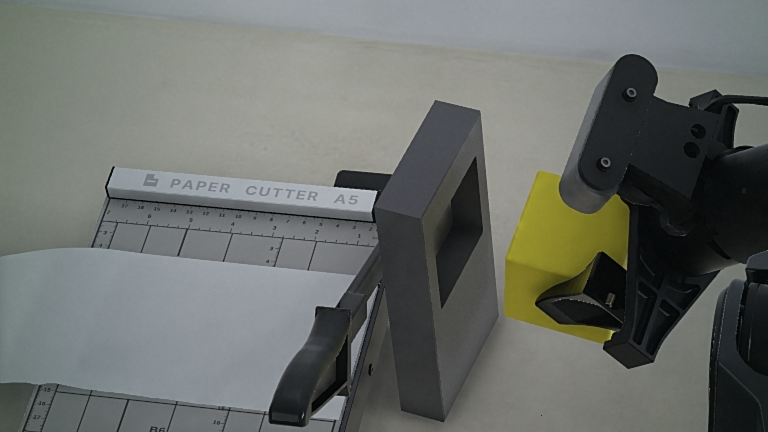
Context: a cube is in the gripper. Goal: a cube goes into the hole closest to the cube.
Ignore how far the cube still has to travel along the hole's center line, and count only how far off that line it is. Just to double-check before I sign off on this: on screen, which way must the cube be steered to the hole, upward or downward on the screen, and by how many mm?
Downward, 2.8 mm
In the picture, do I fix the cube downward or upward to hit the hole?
Fix it downward in the picture.
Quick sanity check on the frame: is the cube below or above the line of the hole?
Above
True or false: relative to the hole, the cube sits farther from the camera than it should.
True
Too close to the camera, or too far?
Too far.
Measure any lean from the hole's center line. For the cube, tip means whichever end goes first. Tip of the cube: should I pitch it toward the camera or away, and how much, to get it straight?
Away, 8°
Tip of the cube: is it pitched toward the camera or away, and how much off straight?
Toward, 8°
